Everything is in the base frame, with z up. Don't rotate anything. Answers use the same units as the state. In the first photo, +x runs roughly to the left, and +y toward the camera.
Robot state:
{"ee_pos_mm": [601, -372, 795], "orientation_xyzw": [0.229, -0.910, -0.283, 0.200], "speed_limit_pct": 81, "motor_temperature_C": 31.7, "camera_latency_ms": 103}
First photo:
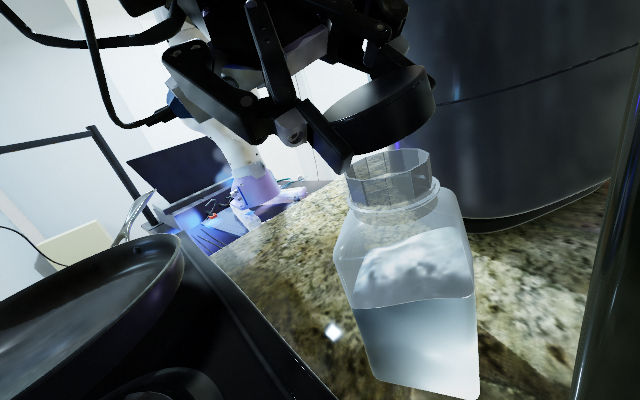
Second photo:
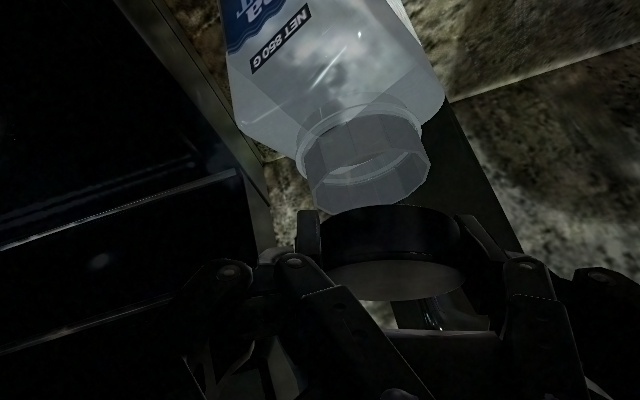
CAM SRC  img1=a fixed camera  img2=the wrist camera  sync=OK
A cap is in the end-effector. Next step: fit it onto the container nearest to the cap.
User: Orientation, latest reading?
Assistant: [0.229, -0.910, -0.283, 0.200]
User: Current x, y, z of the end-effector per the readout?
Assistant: [601, -372, 795]
